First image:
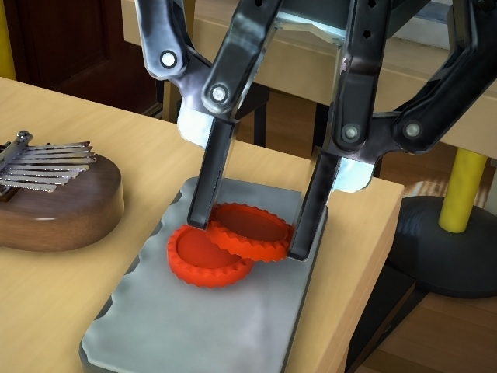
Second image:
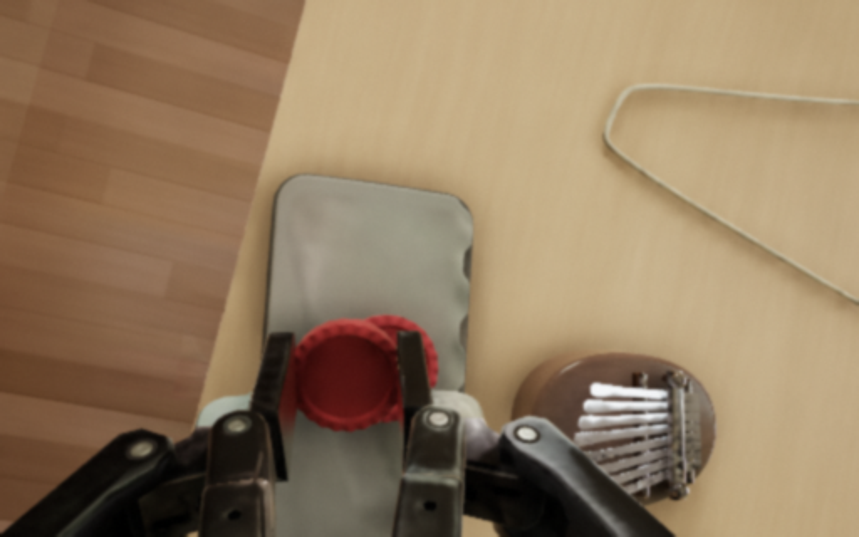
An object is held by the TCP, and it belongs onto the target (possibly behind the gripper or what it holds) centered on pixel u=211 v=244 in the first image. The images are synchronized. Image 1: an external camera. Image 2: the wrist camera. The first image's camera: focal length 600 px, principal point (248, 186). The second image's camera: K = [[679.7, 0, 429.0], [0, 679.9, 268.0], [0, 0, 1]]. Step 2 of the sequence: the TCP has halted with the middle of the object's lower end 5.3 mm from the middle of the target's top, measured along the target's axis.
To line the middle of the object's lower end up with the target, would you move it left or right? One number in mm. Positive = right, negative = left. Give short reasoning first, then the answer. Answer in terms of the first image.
Leading end at (247, 238), target at (211, 244)
Gap along the axis ≈ 5.3 mm
Pushed straight on, it lands at (246, 250)
Its miss has a component of 35.4 px right
Scale that way ≈ 2.8 px/mm
Offset = 35.4 / 2.8 = 12.6 mm
Final answer: -12.6

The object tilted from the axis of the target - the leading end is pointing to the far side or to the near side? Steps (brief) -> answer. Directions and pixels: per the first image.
If it were straight, the object would be seen about 51° from end-on
It's seen about 65° from end-on
Its rear end leans 65 - 51 = 14° to the far side, so its leading end points to the near side
Final answer: near side

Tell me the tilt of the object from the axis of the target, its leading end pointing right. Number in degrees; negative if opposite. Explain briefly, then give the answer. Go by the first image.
Leading end at (247, 238)
10 mm back along its center line: (255, 213)
If it were straight, that would be at (248, 215)
The difference has a component of 7.0 px right
At about 2.91 px/mm, that's 7.0 / 2.91 = 2.4 mm
Its rear end leans asin(2.4 / 10) = 14° that way, so its leading end points left
Final answer: -14

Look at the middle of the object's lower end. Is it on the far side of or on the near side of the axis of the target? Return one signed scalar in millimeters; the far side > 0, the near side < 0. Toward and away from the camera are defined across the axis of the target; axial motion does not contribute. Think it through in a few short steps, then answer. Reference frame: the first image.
The first image: leading end at (247, 238), target at (211, 244)
The second image: leading end at (347, 371), target at (387, 368)
Let g be the gap along the axis, d the offset away from the first image's camera, and s the offset to the right in the first image
s ≈ 12.7 mm
In the first image it looks 1.7 mm out along the axis: 0.77 g + 0.64 d - 0.02 s = 1.7
In the second image it looks 5.6 mm across the axis (down is positive): 0.77 d + 0.64 s = 5.6
Solving: g = 5.3 mm, d = -3.3 mm
Final answer: -3.3
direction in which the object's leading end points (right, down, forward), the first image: [-0.27, 0.90, 0.35]
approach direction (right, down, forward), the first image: [-0.03, 0.83, 0.56]
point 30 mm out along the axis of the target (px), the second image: (413, 381)
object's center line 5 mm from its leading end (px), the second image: (346, 377)
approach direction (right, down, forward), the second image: [-0.28, 0.04, 0.96]
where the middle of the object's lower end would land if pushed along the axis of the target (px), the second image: (344, 369)
